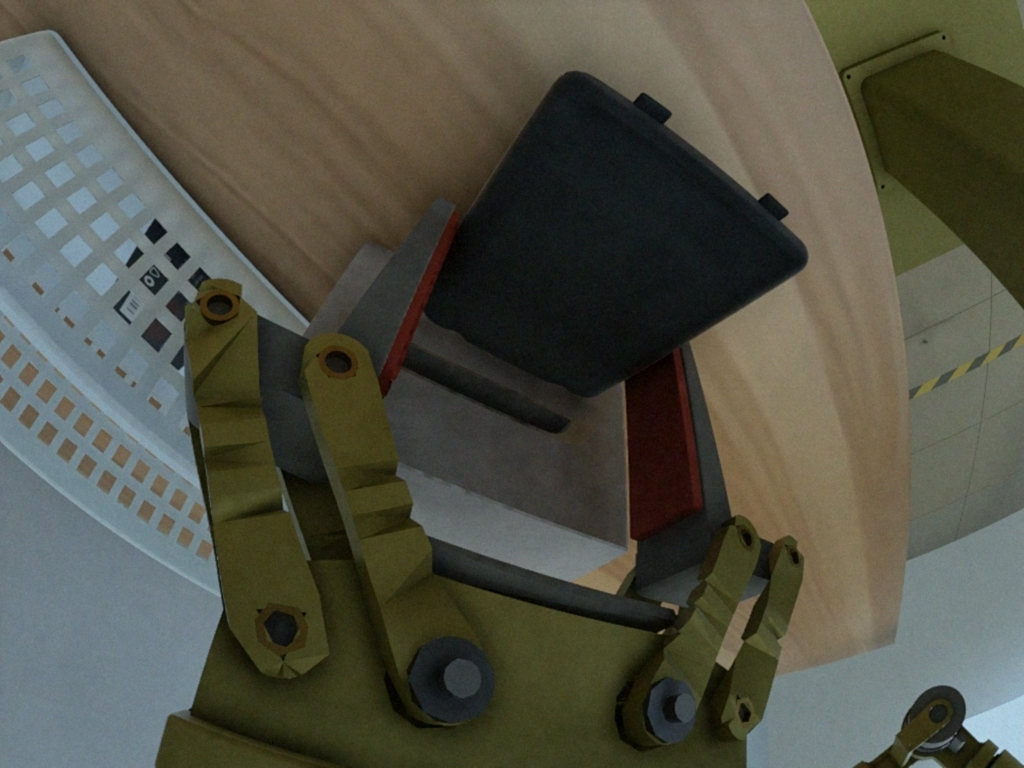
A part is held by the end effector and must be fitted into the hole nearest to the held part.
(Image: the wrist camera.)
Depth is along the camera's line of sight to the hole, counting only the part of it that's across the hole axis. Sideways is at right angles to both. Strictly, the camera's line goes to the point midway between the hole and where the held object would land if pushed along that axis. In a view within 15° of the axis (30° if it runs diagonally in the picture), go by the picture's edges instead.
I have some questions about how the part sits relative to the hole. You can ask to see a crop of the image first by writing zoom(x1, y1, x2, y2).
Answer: zoom(180, 0, 760, 580)
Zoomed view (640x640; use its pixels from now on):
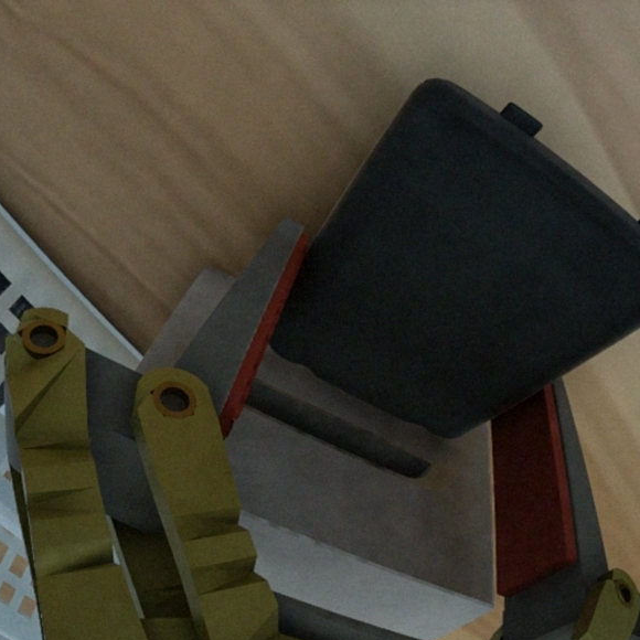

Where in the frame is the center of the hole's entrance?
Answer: x=320, y=425

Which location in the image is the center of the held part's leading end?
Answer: x=361, y=393

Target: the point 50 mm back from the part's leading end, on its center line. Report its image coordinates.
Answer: x=466, y=297

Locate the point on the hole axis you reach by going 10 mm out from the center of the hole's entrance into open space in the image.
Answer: x=337, y=401

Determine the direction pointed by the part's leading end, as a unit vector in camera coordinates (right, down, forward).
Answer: [-0.45, 0.36, 0.82]

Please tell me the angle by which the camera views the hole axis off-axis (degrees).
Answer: 45.4°

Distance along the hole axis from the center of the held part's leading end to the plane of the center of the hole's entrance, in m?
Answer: 0.0020 m

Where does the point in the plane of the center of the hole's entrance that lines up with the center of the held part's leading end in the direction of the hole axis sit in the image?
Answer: x=358, y=397

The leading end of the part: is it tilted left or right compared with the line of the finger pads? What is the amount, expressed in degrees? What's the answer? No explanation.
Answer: 0.0°

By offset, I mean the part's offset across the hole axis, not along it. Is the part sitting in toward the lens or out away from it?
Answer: out

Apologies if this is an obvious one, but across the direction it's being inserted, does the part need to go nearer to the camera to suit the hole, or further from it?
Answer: nearer

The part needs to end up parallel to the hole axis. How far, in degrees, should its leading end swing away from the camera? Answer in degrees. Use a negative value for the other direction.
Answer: -14.4

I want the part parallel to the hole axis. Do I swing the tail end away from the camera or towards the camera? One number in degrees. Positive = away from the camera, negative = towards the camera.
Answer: +14.4

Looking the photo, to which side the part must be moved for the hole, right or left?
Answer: Left

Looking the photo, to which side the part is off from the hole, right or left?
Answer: Right
